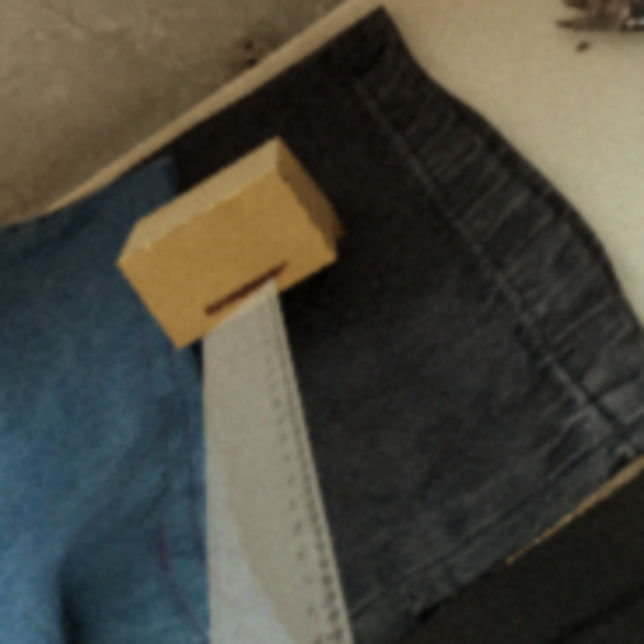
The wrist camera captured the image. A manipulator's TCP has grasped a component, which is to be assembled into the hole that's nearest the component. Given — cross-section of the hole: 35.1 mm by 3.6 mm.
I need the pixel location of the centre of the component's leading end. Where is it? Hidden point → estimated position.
[239, 309]
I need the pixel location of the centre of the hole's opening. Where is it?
[247, 289]
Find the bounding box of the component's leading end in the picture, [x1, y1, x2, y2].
[205, 277, 272, 340]
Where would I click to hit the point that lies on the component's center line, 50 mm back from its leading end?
[246, 371]
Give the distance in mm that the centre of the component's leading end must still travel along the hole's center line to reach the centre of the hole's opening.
Hard to tell at this size: probably 0 to 15 mm. A closer look would help.
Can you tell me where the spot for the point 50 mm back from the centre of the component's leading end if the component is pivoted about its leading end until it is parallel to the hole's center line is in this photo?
[231, 371]
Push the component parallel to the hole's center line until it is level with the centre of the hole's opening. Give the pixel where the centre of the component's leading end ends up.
[239, 305]
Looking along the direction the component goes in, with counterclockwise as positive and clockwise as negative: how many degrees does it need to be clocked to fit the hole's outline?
-10°
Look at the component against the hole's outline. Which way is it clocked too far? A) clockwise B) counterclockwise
B
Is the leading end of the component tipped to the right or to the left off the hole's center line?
left
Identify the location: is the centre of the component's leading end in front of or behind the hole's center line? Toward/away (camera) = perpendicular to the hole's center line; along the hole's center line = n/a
behind
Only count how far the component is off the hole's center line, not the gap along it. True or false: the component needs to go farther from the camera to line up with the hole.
False
